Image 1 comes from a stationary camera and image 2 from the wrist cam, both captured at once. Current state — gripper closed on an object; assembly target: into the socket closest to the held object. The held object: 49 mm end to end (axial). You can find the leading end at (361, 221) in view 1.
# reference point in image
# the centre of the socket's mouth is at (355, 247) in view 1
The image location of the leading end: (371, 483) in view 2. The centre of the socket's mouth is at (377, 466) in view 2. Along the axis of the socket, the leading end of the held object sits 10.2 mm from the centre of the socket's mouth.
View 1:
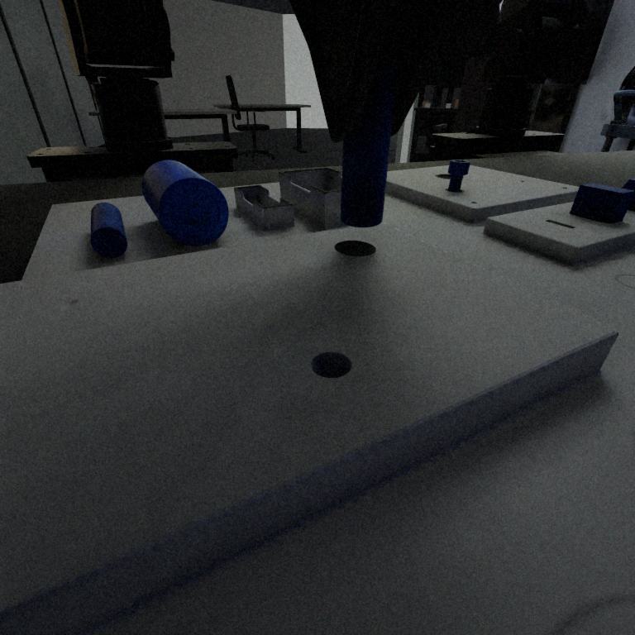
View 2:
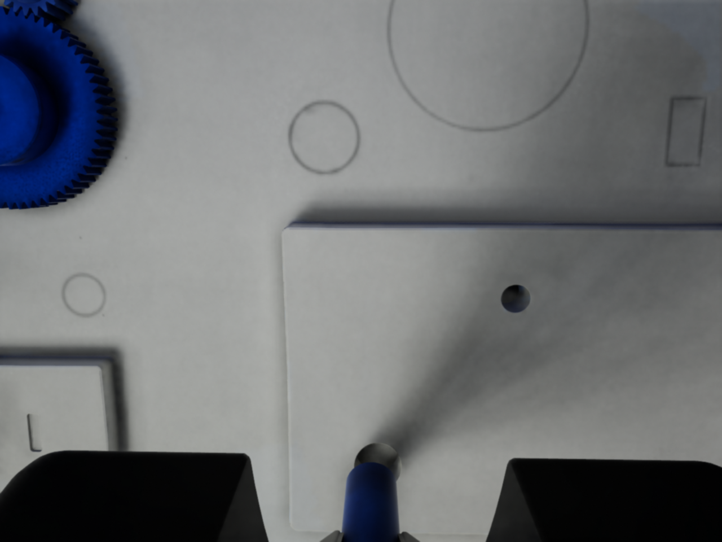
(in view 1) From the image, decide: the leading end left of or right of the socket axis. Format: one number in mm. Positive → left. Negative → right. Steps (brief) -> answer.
Leading end at (361, 221), socket at (355, 247)
Gap along the axis ≈ 10.2 mm
Pushed straight in, it lands at (359, 246)
Its miss has a component of 3.5 px right
Scale that way ≈ 2.54 px/mm
Offset = 3.5 / 2.54 = 1.4 mm
Final answer: -1.4

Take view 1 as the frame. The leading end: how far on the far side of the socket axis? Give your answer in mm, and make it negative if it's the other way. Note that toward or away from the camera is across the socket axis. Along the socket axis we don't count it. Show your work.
View 1: leading end at (361, 221), socket at (355, 247)
View 2: leading end at (371, 483), socket at (377, 466)
Let g be the gap along the axis, d the offset away from view 1's camera, and s the offset to the right in view 1
s ≈ 1.4 mm
In view 1 it looks 10.0 mm out along the axis: 0.93 g + 0.36 d = 10.0
In view 2 it looks -1.8 mm across the axis (right is positive): -0.57 d - 0.82 s = -1.8
Solving: g = 10.3 mm, d = 1.1 mm
Final answer: 1.1

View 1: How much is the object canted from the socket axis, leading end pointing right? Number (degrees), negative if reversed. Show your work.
Leading end at (361, 221)
30 mm back along its center line: (367, 133)
If it were straight, that would be at (367, 133)
The difference has a component of 0.0 px left
At about 2.98 px/mm, that's 0.0 / 2.98 = 0.0 mm
Its tail end leans asin(0.0 / 30) = 0° that way
Final answer: 0

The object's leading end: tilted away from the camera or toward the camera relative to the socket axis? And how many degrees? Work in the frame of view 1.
0°
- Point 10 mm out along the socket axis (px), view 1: (357, 222)
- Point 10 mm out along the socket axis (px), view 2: (377, 483)
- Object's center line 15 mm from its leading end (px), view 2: (371, 511)
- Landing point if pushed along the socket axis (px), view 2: (371, 467)

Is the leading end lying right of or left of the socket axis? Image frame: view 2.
Left

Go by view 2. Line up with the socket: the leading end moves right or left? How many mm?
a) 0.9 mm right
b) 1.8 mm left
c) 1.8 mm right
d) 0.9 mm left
c
